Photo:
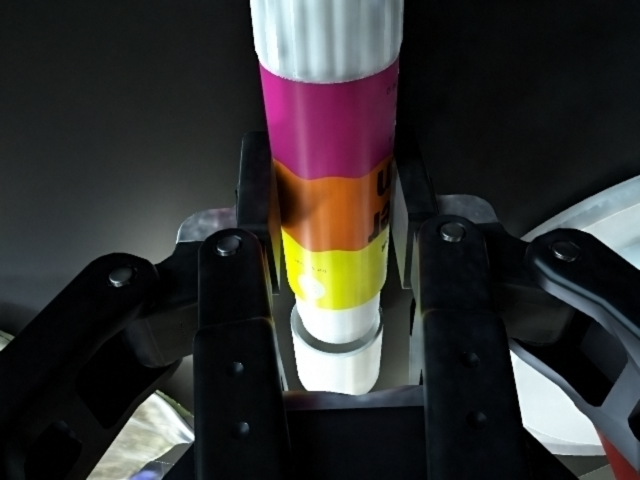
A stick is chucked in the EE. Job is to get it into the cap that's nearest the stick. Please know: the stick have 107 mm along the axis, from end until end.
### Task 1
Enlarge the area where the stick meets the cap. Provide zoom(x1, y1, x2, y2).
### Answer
zoom(140, 20, 490, 370)
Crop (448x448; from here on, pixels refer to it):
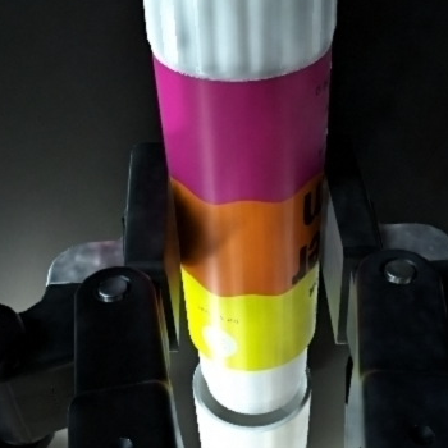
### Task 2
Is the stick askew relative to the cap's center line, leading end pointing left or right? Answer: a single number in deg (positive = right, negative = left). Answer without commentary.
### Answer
0
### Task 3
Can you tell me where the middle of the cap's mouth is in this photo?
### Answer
(252, 380)
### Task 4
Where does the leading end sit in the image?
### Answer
(253, 376)
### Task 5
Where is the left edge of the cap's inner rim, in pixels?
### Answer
(197, 381)
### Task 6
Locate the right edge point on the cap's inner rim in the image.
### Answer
(307, 379)
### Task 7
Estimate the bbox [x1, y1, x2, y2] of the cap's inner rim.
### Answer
[197, 338, 307, 427]
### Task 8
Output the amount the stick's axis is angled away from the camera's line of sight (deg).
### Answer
38
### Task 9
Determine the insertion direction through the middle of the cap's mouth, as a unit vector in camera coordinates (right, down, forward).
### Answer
[0.04, 0.71, 0.70]
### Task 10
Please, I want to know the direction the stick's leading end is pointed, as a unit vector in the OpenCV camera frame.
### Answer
[0.05, 0.72, 0.70]
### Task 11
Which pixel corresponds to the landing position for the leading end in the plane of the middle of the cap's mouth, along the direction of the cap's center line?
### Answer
(254, 380)
